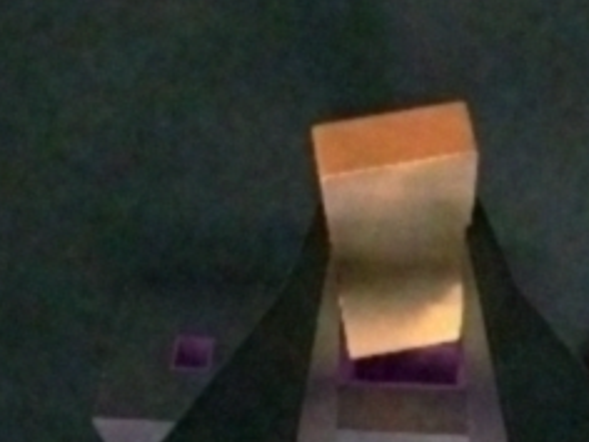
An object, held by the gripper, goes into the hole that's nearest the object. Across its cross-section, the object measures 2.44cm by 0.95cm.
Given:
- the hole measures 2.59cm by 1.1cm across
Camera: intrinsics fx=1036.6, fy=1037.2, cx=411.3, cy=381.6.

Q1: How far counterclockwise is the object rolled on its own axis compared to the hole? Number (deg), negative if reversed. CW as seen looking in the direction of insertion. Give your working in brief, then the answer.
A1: Across its leading end, its midline runs from (346, 339) to (455, 320)
Matched to the hole, that would run from (346, 326) to (456, 333)
So it's rolled about 14° counterclockwise
=> 14
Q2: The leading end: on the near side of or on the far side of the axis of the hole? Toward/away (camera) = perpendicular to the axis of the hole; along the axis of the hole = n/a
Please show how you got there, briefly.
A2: Leading end at (401, 329), hole at (403, 362)
Gap along the axis ≈ 18.6 mm
Pushed straight in, it lands at (403, 373)
Its miss has a component of 10.7 px to the near side
Scale that way ≈ 3.58 px/mm
Offset = 10.7 / 3.58 = 3.0 mm
=> Near side
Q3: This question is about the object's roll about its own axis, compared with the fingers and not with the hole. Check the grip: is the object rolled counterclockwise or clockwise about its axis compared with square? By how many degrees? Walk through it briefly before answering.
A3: Across its leading end, its midline runs from (346, 339) to (455, 320)
Square in the fingers, that would run from (346, 330) to (456, 329)
So it's rolled about 10° counterclockwise
=> 10 degrees counterclockwise
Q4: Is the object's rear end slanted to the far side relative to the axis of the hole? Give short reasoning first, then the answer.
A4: Leading end at (401, 329)
50 mm back along its center line: (397, 218)
If it were straight, that would be at (393, 175)
The difference has a component of 40.3 px to the near side
At about 4.3 px/mm, that's 40.3 / 4.3 = 9.4 mm
Its rear end leans asin(9.4 / 50) = 11° that way, so its leading end points to the far side
=> No
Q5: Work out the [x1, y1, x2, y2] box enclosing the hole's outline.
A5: [347, 341, 459, 385]
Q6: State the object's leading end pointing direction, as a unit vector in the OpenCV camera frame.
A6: [0.00, 0.34, 0.94]
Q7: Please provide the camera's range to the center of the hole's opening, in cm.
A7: 24.7 cm
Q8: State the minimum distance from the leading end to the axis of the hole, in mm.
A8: 3.0
